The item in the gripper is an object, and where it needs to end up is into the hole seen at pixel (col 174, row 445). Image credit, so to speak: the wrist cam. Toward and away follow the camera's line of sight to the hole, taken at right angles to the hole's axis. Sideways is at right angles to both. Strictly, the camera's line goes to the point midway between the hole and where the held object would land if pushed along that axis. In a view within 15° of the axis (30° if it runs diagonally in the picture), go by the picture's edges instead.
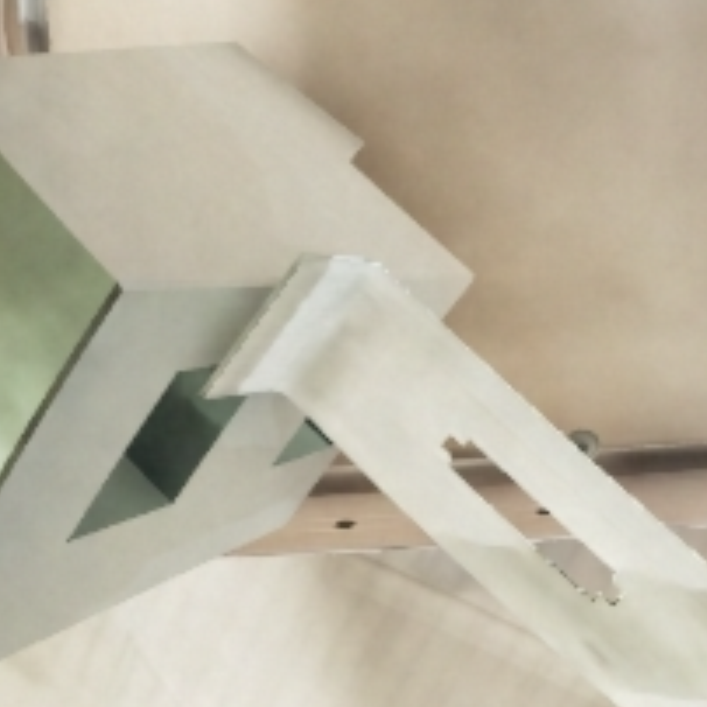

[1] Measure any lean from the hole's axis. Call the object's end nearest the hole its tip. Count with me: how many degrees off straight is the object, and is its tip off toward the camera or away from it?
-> 3 degrees, away from the camera.
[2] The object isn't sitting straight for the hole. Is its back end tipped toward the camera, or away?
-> Toward
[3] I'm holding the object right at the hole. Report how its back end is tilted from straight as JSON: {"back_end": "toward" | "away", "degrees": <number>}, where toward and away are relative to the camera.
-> {"back_end": "toward", "degrees": 3}
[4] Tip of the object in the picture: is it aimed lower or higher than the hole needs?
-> higher
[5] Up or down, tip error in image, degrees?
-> Up 2°
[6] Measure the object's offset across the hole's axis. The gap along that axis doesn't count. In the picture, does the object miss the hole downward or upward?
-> It misses upward in the picture.
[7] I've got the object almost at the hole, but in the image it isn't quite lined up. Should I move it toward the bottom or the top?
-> bottom
